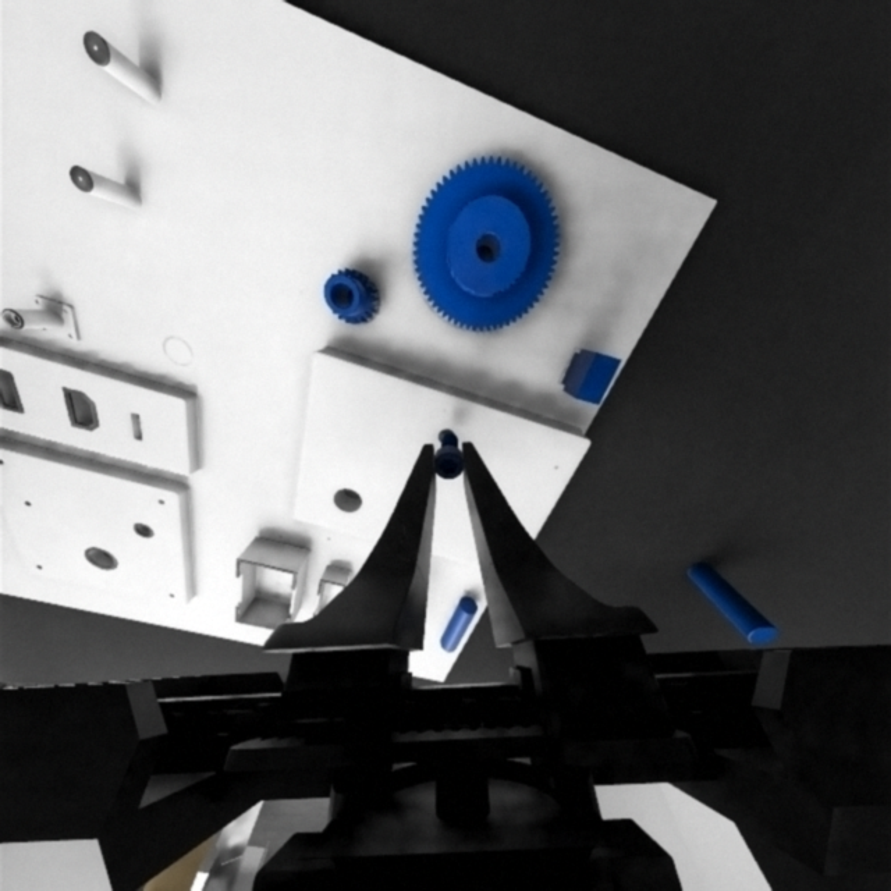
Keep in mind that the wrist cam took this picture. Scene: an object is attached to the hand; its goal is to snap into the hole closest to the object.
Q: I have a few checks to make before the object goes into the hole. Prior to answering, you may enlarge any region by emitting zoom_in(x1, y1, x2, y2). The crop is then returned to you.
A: zoom_in(380, 360, 520, 500)
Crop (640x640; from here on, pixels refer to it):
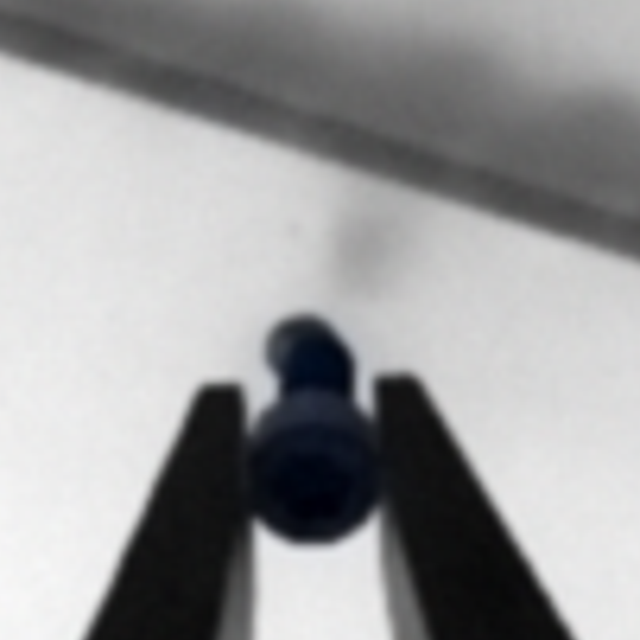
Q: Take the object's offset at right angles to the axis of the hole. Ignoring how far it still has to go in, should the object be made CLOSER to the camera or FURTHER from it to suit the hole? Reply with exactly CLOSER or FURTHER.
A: FURTHER
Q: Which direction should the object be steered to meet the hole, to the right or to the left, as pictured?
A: It should be steered to the left.
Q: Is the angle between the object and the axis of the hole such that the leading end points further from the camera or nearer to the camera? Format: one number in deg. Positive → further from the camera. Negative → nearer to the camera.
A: 0
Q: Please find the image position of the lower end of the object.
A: [318, 366]
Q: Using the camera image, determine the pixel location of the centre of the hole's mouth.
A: [303, 351]
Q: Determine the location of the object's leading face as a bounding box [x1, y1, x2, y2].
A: [281, 331, 355, 399]
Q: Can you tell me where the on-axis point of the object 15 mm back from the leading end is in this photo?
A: [315, 424]
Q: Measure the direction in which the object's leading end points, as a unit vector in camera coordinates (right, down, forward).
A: [0.04, -0.40, 0.91]
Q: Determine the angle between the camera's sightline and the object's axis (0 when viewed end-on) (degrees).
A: 23
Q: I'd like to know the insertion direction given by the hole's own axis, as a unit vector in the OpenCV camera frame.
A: [0.01, -0.41, 0.91]
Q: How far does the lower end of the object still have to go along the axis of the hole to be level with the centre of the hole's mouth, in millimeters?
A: 8.5 mm
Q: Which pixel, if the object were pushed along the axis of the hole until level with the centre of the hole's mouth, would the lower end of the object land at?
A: [318, 337]
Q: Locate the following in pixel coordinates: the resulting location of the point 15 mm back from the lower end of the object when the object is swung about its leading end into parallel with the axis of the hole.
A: [318, 425]
